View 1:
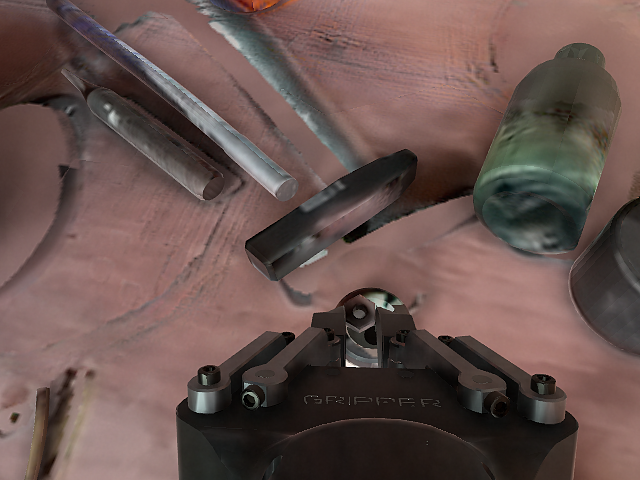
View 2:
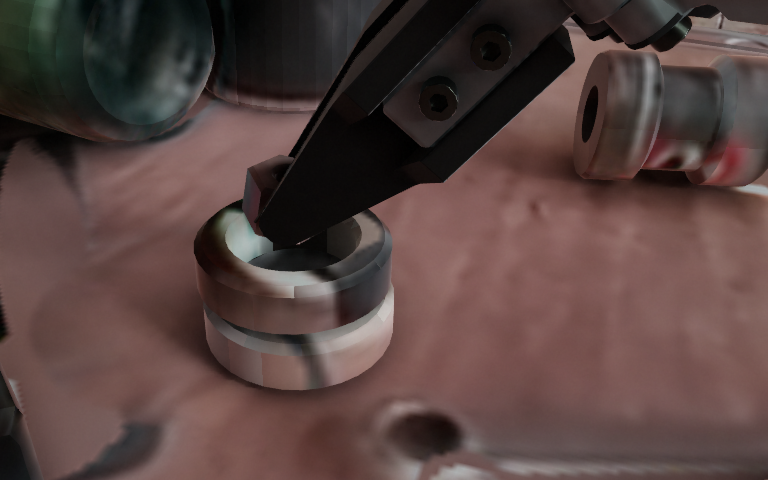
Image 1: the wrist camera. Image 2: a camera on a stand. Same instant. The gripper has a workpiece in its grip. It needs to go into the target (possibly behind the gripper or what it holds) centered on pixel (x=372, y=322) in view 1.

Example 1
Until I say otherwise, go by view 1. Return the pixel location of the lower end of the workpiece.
(359, 316)
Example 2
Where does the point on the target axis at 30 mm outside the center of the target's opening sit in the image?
(376, 295)
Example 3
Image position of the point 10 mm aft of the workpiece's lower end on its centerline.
(359, 311)
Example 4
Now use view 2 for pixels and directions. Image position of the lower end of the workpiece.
(284, 222)
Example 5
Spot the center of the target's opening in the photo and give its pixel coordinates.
(294, 233)
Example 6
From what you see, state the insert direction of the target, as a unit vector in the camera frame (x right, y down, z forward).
[-0.03, 0.84, 0.53]
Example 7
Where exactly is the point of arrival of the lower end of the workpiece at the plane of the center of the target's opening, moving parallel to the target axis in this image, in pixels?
(285, 251)
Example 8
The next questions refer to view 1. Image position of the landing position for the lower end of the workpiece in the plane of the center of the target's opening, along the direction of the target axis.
(358, 321)
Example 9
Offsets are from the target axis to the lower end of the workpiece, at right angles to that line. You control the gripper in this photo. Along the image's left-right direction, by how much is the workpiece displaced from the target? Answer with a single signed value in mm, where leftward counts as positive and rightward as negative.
+6.3 mm
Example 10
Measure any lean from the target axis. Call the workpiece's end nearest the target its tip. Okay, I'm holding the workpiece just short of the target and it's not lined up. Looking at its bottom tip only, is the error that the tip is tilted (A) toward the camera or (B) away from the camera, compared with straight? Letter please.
B
